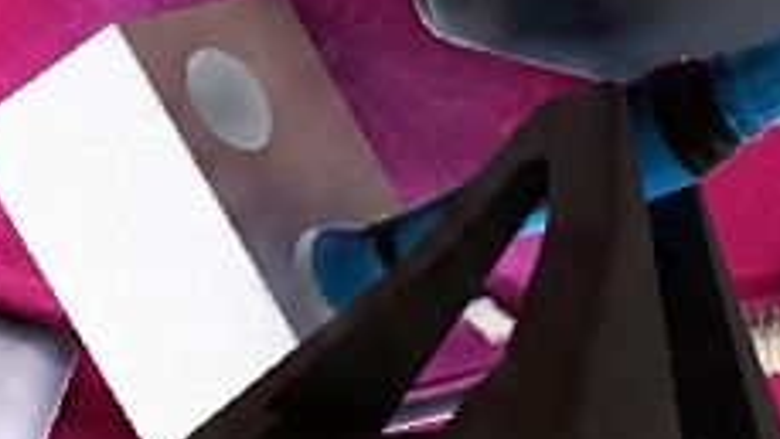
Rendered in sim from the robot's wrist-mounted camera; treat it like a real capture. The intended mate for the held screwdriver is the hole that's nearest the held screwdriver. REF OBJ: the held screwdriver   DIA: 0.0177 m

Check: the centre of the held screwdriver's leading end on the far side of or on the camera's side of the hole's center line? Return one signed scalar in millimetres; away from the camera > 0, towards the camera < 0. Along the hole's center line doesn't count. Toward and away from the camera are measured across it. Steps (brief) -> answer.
Leading end at (345, 275), hole at (333, 280)
Gap along the axis ≈ 1.4 mm
Pushed straight in, it lands at (339, 278)
Its miss has a component of 6.1 px away from the camera
Scale that way ≈ 3.53 px/mm
Offset = 6.1 / 3.53 = 1.7 mm
=> +1.7

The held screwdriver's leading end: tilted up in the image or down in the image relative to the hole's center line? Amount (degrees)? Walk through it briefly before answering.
Leading end at (345, 275)
50 mm back along its center line: (600, 159)
If it were straight, that would be at (599, 151)
The difference has a component of 7.0 px down in the image
At about 6.87 px/mm, that's 7.0 / 6.87 = 1.0 mm
Its rear end leans asin(1.0 / 50) = 1° that way, so its leading end points up in the image
=> up, 1°

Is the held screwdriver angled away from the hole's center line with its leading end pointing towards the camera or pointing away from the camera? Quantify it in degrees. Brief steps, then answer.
Leading end at (345, 275)
50 mm back along its center line: (600, 159)
If it were straight, that would be at (599, 151)
The difference has a component of 2.8 px towards the camera
At about 2.45 px/mm, that's 2.8 / 2.45 = 1.1 mm
Its rear end leans asin(1.1 / 50) = 1° that way, so its leading end points away from the camera
=> away, 1°
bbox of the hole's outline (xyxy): [294, 229, 370, 332]
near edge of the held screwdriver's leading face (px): (316, 289)
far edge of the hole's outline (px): (361, 266)
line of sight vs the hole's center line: 54°
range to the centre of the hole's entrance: 18.6 cm
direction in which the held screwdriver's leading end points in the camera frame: [-0.79, 0.37, 0.49]
